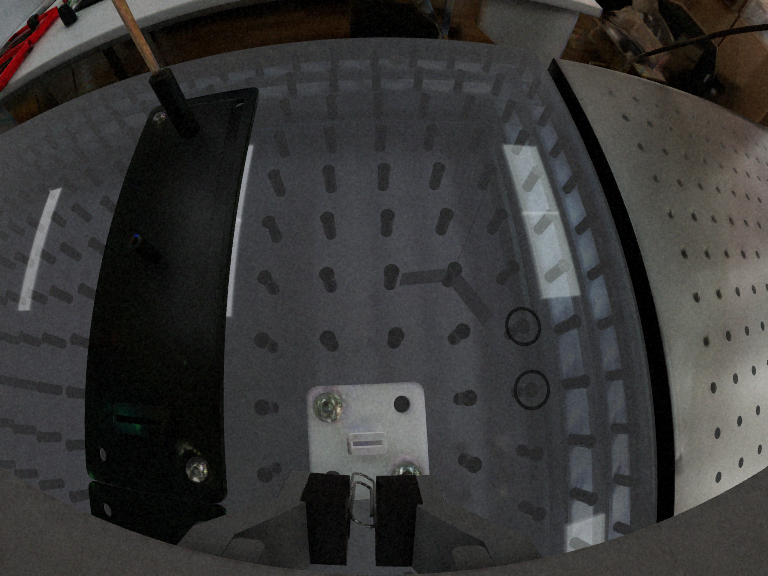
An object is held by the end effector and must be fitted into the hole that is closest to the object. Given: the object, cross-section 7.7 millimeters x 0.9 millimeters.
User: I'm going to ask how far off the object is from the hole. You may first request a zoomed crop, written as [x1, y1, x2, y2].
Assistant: [310, 410, 410, 510]
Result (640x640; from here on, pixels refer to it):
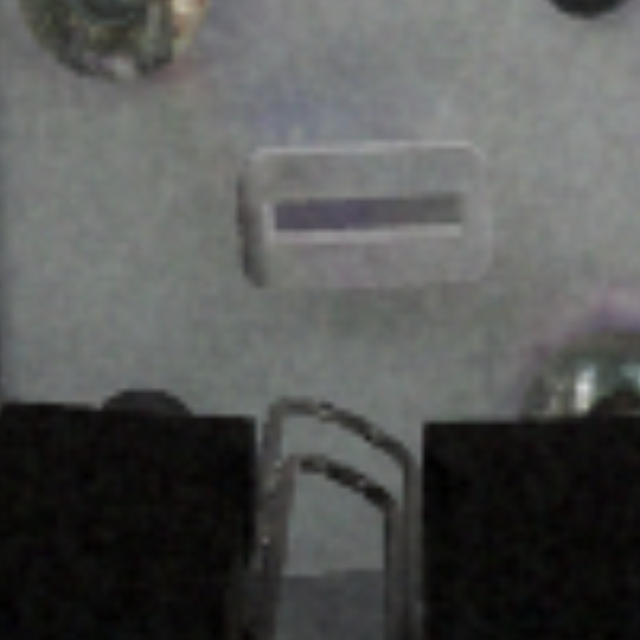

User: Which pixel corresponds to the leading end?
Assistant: (346, 417)

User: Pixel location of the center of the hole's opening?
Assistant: (364, 220)

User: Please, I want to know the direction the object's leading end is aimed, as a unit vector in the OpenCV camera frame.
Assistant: [-0.03, 0.20, 0.98]

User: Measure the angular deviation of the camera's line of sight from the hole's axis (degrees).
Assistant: 6

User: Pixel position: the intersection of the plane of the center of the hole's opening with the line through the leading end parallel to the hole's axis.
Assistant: (349, 395)

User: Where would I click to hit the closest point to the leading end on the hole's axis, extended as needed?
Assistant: (362, 233)

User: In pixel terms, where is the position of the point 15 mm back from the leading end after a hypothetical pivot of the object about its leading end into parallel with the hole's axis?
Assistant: (339, 485)

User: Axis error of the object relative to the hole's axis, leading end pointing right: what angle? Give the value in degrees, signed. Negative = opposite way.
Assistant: 0

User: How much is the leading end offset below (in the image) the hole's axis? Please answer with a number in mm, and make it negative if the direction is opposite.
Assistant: +9.1

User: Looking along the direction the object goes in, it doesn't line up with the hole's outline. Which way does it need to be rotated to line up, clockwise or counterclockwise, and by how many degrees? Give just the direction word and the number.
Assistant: counterclockwise 30

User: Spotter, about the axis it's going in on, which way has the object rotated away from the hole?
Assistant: Clockwise

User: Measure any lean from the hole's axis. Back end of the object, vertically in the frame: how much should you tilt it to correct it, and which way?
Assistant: 7°, up

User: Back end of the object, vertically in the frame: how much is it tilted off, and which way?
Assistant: 7°, down
